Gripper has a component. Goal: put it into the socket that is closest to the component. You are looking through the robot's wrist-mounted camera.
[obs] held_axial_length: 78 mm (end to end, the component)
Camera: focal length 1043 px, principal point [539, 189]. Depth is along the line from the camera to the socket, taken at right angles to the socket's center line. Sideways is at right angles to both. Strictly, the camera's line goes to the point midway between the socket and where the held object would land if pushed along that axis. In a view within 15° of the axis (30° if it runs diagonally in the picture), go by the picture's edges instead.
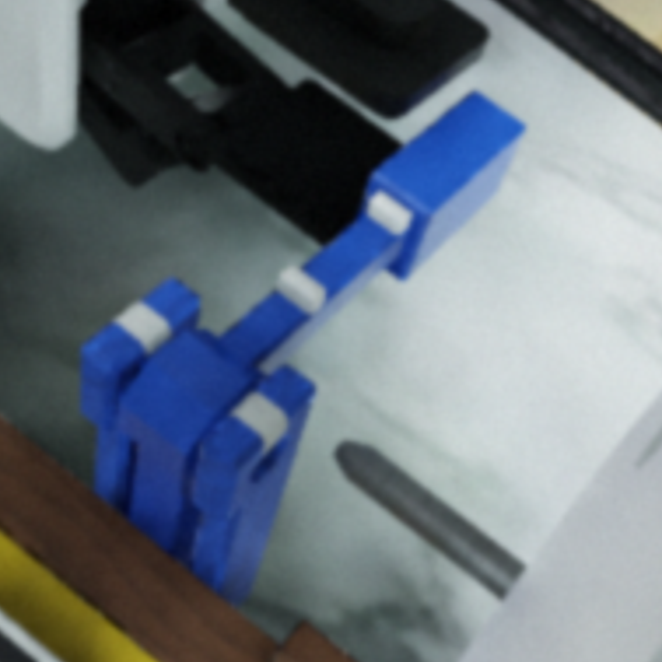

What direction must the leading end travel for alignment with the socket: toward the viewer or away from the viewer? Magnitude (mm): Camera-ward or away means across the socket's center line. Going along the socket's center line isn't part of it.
Unclear from this view: somewhere between 4.0 mm toward and 7.0 mm away. A closer look or another angle would help.
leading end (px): [338, 446]
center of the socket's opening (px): [268, 459]
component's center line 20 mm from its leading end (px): [444, 529]
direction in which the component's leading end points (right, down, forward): [-0.81, -0.57, 0.16]
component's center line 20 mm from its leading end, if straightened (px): [444, 529]
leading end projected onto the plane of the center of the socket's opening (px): [298, 414]
